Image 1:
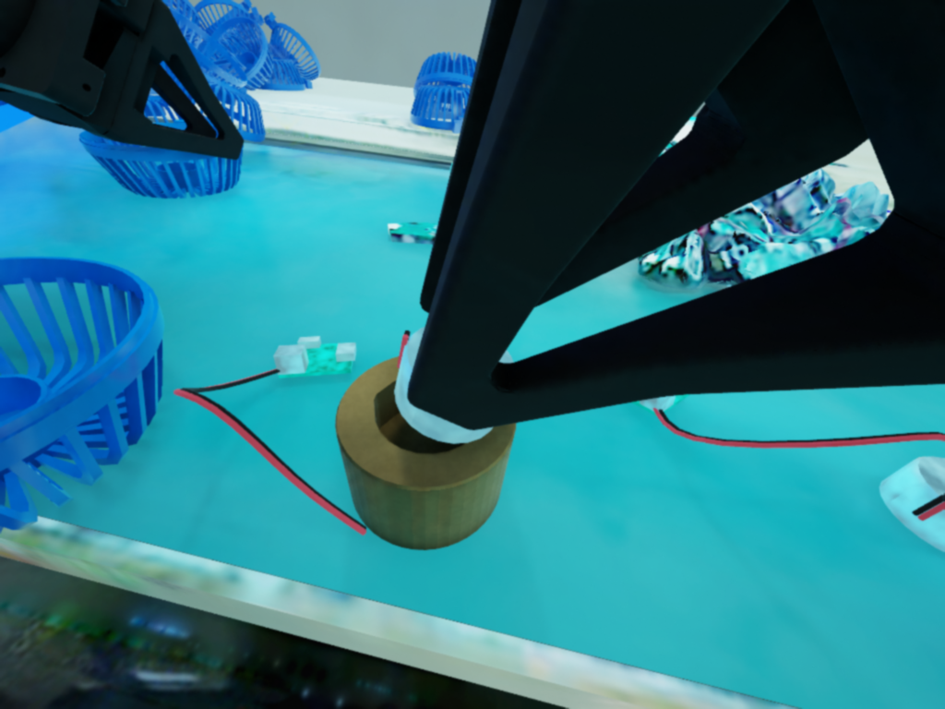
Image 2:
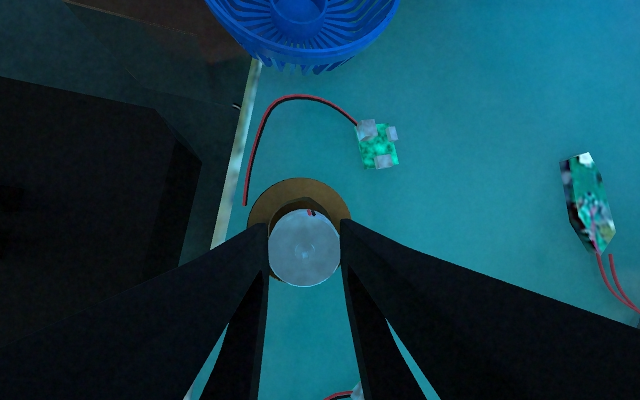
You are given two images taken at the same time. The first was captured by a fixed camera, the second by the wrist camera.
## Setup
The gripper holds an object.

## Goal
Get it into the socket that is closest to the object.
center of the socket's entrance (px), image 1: (428,407)
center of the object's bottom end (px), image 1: (448,396)
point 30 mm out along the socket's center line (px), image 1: (429,290)
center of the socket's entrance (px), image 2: (301,229)
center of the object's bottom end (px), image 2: (304,242)
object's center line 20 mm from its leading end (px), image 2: (305,259)
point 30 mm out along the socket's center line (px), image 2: (311,229)
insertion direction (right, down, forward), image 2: [-0.15, 0.12, 0.98]
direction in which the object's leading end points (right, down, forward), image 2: [-0.08, -0.09, 0.99]
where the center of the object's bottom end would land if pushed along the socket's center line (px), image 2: (303,241)
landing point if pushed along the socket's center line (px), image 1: (448,406)
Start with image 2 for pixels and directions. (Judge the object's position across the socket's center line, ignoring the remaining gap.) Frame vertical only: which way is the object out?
Toward the bottom
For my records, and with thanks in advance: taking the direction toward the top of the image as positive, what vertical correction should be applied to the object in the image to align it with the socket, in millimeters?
+4.4 mm
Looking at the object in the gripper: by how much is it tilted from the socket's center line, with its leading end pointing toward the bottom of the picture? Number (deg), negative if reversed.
-12.2
